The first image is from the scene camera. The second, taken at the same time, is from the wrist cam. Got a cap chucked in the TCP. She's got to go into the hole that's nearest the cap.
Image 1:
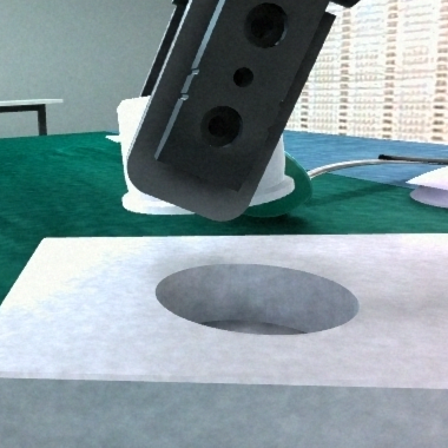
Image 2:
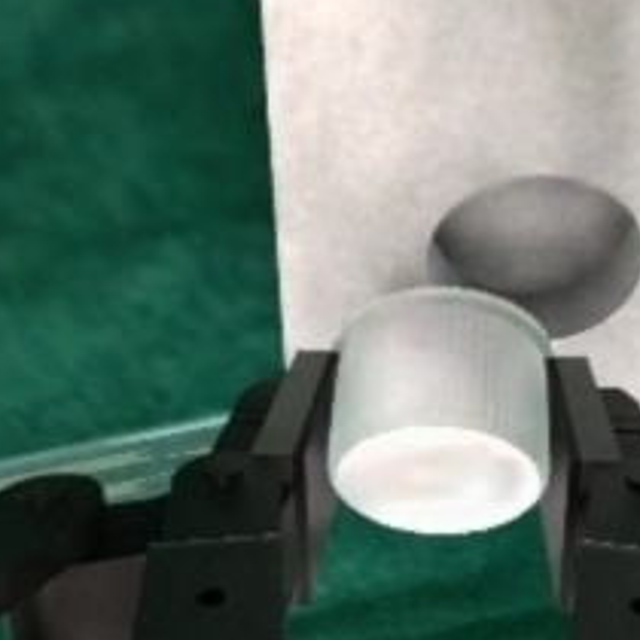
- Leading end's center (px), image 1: (205, 194)
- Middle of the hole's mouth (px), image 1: (251, 293)
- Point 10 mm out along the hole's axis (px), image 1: (252, 241)
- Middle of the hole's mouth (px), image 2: (535, 264)
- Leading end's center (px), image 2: (442, 361)
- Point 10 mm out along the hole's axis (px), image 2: (539, 306)
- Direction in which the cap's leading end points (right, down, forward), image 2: [0.02, -0.77, 0.64]
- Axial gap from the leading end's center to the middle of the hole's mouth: 0.016 m
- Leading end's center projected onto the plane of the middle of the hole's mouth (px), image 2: (443, 290)
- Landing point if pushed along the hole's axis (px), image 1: (205, 268)

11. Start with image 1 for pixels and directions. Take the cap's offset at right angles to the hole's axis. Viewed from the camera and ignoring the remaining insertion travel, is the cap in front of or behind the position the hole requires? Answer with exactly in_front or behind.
behind

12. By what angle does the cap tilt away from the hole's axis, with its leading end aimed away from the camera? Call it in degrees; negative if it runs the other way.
0.0

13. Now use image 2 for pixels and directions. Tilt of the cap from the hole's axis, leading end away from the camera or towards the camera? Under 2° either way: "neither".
Towards
